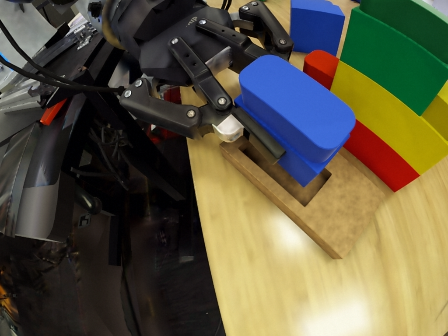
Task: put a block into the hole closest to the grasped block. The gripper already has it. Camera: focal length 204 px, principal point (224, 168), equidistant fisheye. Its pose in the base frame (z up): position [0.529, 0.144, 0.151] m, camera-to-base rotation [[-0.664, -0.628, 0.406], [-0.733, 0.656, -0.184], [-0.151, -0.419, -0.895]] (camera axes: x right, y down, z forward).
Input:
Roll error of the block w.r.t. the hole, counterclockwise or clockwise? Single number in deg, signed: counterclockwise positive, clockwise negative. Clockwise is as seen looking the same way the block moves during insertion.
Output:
-1.5

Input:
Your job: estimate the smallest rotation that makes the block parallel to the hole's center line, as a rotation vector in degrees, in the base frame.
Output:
[8, 5, 0]

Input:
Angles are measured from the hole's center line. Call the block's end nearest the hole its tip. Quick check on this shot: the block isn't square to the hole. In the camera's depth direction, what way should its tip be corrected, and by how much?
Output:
Toward the camera, 9.3°

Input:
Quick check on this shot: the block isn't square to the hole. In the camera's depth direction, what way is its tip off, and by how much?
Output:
Away from the camera, 9.3°

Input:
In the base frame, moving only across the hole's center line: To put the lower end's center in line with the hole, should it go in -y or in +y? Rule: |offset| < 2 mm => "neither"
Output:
+y

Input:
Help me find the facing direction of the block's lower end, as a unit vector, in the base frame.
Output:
[0.09, -0.13, -0.99]

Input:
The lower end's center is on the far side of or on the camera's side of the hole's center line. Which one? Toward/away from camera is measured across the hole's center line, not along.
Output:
far side

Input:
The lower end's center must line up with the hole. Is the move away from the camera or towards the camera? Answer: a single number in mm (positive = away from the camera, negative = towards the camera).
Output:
-11.5
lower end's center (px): (285, 142)
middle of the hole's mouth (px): (285, 160)
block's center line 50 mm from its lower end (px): (294, 103)
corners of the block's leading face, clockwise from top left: (240, 128), (268, 103), (331, 157), (303, 188)
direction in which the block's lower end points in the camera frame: [0.19, 0.27, 0.95]
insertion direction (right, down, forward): [0.15, 0.42, 0.90]
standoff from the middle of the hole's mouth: 6.3 mm
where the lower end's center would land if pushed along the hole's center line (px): (284, 146)
